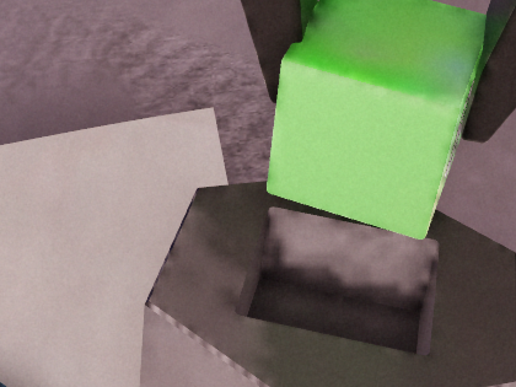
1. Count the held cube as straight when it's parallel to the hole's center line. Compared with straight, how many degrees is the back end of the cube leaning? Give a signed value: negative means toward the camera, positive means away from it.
-8°

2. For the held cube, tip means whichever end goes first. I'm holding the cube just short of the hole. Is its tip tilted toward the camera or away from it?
Away from the camera.

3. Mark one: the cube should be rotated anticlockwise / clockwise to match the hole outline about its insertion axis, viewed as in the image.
anticlockwise

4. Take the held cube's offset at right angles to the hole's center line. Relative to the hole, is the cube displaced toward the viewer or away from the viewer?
Away from the viewer

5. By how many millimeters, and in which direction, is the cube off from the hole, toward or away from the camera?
19.6 mm away from the camera

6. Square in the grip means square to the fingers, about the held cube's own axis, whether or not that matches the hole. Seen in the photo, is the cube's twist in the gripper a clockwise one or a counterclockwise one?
It's a clockwise twist.
